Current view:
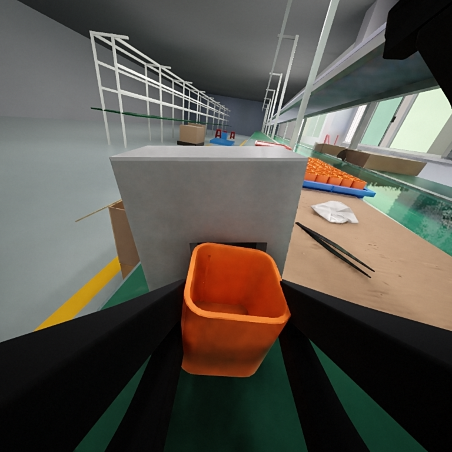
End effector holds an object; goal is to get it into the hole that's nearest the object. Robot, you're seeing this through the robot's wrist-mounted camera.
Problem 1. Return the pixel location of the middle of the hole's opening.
(228, 274)
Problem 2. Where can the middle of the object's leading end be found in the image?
(226, 276)
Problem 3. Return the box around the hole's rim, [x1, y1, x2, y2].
[189, 242, 267, 299]
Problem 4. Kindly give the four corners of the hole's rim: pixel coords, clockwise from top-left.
(189, 242), (267, 242), (259, 299), (196, 299)
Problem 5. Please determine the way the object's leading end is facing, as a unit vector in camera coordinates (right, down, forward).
[-0.02, -0.49, 0.87]
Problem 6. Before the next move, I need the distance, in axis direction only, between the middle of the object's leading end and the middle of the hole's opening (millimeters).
2.3 mm
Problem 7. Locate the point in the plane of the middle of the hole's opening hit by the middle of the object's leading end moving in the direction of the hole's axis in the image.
(225, 272)
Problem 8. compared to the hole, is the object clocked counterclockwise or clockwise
clockwise
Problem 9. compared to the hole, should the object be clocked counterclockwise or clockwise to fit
counterclockwise
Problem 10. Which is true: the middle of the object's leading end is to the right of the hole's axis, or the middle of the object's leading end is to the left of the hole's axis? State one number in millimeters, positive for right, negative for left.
-1.0
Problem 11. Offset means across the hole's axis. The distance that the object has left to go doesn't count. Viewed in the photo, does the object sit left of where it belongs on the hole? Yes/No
Yes
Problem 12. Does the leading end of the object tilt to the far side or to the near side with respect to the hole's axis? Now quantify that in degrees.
0 degrees
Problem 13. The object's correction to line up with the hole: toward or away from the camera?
Away
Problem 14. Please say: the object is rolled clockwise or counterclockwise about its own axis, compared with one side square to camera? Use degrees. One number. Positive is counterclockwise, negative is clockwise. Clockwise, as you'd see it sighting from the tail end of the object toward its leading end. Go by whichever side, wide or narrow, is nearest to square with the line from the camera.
-13
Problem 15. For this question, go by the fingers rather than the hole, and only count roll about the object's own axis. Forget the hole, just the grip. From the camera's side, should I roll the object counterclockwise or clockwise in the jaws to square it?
counterclockwise
